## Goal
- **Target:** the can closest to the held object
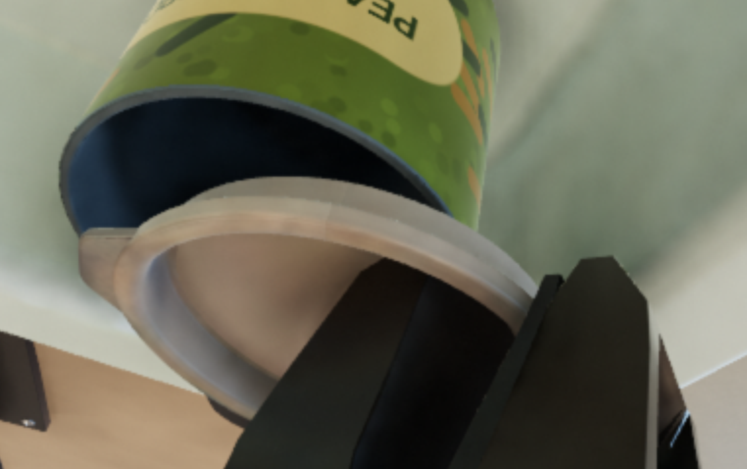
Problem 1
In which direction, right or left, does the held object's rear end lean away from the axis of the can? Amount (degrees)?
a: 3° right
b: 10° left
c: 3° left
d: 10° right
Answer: c
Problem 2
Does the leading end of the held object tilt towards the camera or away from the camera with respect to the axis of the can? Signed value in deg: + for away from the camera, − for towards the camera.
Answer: -2
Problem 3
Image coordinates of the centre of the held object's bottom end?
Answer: (357, 317)
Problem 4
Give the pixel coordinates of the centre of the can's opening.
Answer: (266, 260)
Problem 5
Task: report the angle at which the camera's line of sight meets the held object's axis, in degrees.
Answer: 59°
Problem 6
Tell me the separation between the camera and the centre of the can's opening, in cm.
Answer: 10.6 cm
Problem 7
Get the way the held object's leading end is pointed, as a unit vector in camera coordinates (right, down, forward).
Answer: [0.23, -0.82, 0.53]
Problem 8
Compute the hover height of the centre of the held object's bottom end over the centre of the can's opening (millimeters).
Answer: 7 mm
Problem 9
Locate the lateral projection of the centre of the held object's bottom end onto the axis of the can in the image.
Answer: (253, 296)
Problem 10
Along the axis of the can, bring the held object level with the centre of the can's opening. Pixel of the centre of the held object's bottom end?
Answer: (366, 280)
